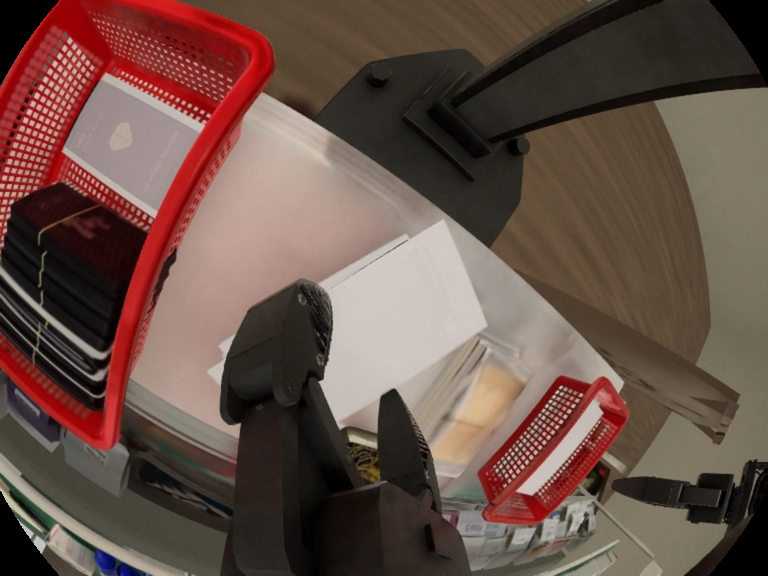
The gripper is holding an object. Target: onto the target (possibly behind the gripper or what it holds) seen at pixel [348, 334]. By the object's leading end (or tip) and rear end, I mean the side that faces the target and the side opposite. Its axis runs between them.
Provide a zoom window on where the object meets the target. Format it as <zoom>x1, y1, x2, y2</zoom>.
<zoom>100, 100, 490, 490</zoom>
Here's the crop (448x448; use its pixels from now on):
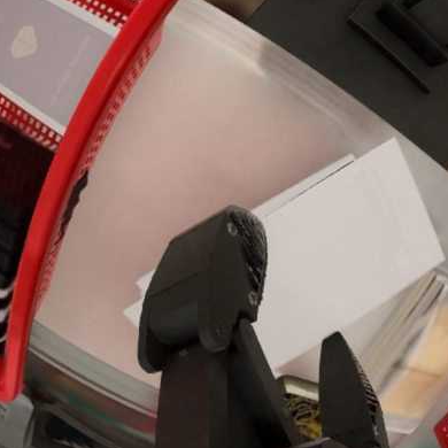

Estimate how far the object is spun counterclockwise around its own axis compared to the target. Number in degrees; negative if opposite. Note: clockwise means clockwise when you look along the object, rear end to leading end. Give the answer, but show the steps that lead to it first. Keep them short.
Across its leading end, its midline runs from (174, 359) to (422, 203)
Matched to the target, that would run from (174, 360) to (422, 203)
So it's rolled about 0°
=> 0

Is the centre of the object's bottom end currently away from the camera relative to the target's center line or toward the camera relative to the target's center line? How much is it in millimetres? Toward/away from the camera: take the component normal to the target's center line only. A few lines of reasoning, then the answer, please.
Leading end at (293, 287), target at (285, 269)
Gap along the axis ≈ 41.0 mm
Pushed straight on, it lands at (283, 262)
Its miss has a component of 6.8 px toward the camera
Scale that way ≈ 1.39 px/mm
Offset = 6.8 / 1.39 = 4.9 mm
=> 4.9 mm toward

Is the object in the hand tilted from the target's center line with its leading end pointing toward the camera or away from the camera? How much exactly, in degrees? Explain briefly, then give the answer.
If it were straight, the object would be seen about 26° from end-on
It's seen about 33° from end-on
Its rear end leans 33 - 26 = 7° away from the camera, so its leading end points toward the camera
=> 7 degrees toward

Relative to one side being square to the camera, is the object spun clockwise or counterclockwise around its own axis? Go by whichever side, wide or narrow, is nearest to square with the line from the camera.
Counterclockwise

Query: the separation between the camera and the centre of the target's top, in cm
23.1 cm

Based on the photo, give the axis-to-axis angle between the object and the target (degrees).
7
